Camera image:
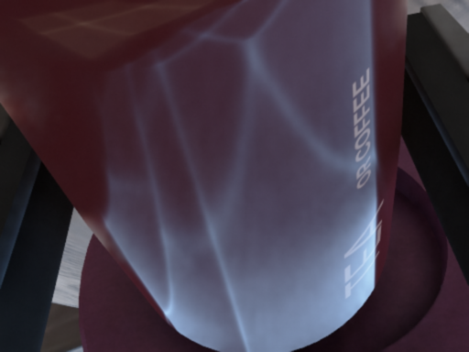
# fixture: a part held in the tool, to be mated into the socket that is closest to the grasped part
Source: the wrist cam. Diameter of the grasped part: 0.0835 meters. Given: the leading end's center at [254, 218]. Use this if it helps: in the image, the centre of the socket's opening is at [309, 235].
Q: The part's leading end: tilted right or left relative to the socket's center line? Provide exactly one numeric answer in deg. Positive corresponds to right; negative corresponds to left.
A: -0.8

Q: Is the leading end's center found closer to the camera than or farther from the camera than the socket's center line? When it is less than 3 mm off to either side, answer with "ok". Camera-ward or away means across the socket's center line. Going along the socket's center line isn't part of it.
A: ok

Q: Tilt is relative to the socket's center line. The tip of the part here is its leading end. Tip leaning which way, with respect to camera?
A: Away from the camera.

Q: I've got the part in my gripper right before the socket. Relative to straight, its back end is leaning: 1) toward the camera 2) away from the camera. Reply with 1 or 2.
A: 1
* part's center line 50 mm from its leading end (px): [229, 133]
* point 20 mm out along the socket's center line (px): [304, 200]
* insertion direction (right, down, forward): [0.19, 0.64, 0.74]
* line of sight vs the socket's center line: 33.3 degrees
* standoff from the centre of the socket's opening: 16.5 mm
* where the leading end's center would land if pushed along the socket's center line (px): [262, 246]
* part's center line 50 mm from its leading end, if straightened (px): [222, 101]
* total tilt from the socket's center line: 12.4 degrees
